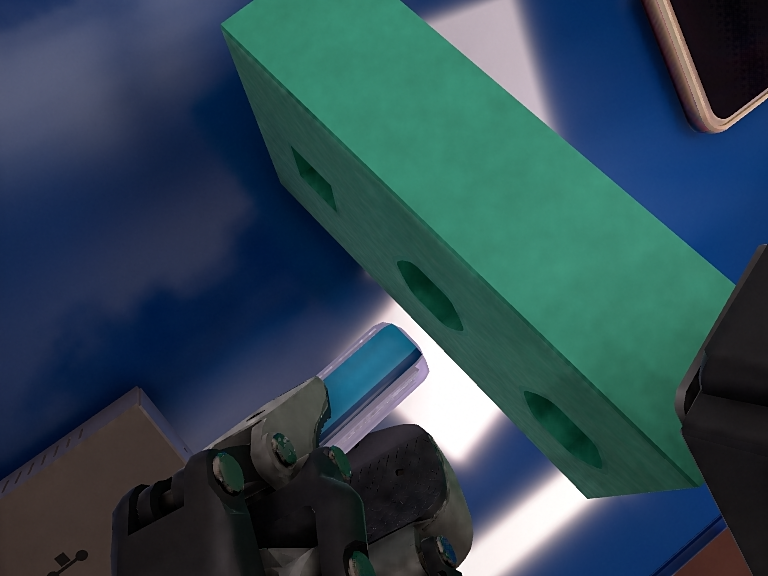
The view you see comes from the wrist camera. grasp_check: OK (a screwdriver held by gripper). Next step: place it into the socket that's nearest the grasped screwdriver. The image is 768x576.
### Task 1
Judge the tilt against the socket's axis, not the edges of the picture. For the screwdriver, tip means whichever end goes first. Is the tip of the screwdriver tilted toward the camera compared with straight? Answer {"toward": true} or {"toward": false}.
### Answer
{"toward": false}

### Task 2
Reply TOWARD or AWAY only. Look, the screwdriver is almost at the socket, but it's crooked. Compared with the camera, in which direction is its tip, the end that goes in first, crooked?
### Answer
AWAY

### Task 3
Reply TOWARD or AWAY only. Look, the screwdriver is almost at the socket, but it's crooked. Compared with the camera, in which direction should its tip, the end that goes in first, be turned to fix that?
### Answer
TOWARD

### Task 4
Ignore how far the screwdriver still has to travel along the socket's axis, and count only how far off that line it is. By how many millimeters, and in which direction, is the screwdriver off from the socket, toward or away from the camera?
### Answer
9.6 mm away from the camera

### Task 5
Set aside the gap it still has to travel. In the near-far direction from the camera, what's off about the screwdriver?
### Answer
It's too far from the camera.

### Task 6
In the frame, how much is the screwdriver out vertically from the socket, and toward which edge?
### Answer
6.7 mm, toward the bottom edge

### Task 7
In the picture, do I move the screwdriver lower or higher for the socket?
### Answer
Move it higher in the picture.

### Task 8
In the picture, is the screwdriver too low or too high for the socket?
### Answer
It's too low in the picture.
